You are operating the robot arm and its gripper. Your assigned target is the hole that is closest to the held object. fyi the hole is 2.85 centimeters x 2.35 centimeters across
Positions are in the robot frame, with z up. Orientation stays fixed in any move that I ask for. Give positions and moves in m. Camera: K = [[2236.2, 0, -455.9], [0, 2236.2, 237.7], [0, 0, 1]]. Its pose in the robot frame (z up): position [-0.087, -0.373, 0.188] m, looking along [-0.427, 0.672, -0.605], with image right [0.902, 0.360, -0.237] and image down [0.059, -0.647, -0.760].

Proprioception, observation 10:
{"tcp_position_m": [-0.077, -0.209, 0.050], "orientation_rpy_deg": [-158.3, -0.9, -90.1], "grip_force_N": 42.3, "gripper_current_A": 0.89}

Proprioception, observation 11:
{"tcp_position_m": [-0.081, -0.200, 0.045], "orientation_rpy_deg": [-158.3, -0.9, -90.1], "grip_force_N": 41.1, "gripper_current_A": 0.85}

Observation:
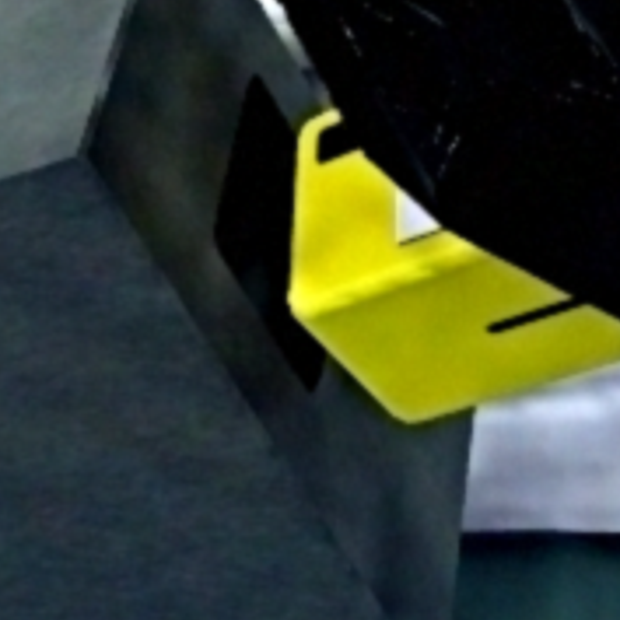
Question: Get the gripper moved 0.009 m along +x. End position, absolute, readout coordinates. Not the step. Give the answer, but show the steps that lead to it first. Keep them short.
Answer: Now at [-0.081, -0.200, 0.045]
Move by [0.009, 0.000, 0.000]
x: -0.081 + 0.009 = -0.072
y: -0.200 + 0.000 = -0.200
z: 0.045 + 0.000 = 0.045
Final answer: [-0.072, -0.200, 0.045]
